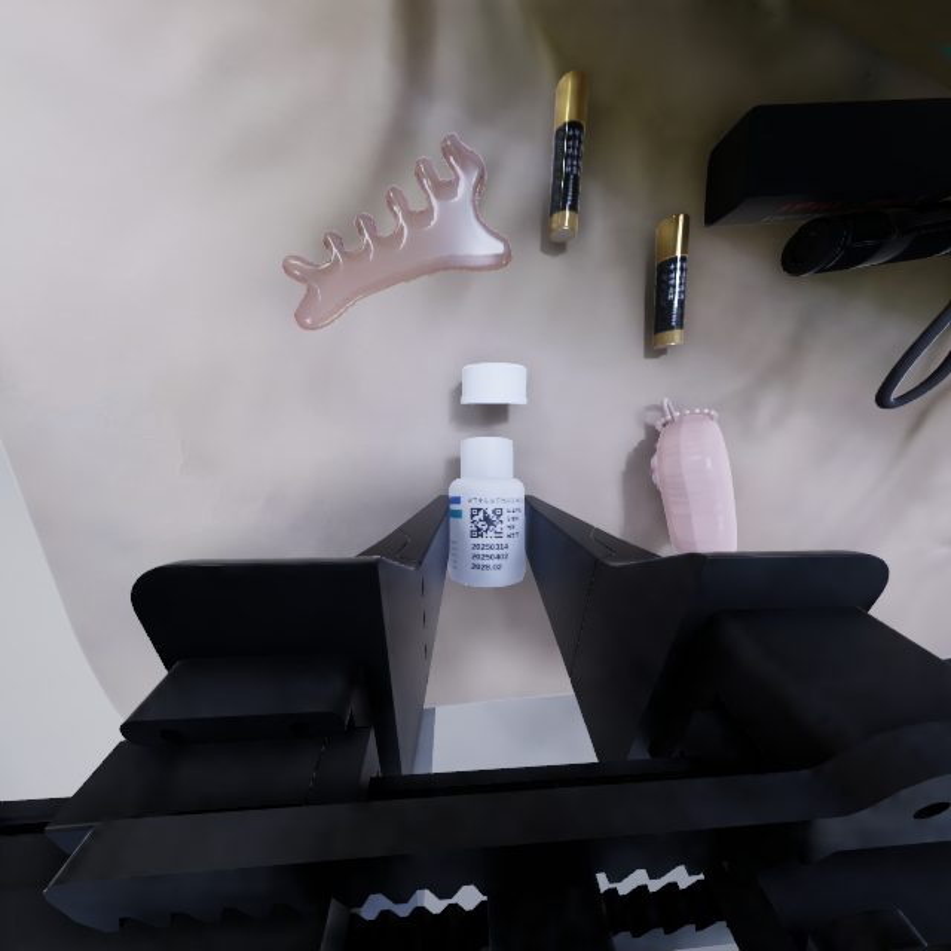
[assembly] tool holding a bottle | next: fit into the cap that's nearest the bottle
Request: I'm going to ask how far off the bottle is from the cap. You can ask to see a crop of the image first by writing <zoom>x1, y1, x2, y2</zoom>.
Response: <zoom>340, 330, 580, 570</zoom>
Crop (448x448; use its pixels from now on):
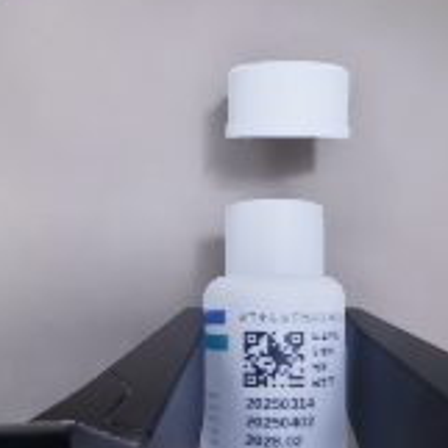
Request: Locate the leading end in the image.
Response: (274, 209)
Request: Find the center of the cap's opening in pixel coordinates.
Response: (286, 137)
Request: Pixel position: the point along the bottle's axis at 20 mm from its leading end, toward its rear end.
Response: (274, 311)
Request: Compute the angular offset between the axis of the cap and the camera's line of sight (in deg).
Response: 89
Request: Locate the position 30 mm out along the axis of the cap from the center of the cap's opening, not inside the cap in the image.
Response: (283, 280)
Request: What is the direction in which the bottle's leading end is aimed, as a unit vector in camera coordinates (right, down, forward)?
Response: [0.00, -1.00, 0.09]
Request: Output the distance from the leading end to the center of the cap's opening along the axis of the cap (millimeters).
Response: 13.9
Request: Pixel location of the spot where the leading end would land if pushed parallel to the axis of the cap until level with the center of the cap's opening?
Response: (275, 136)
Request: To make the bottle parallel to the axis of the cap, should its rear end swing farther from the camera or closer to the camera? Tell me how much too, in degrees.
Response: 17° farther
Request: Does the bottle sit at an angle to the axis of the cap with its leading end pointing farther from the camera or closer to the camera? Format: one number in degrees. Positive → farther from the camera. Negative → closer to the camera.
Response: 17
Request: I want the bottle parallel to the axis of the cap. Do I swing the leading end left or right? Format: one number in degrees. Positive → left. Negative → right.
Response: -1
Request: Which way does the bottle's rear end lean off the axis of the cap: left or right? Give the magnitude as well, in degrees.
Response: 1° right
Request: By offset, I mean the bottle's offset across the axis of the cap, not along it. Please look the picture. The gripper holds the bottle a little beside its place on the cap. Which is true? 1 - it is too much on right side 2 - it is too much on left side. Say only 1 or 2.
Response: 2
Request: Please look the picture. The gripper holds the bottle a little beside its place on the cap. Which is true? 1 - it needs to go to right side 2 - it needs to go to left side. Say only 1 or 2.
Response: 1
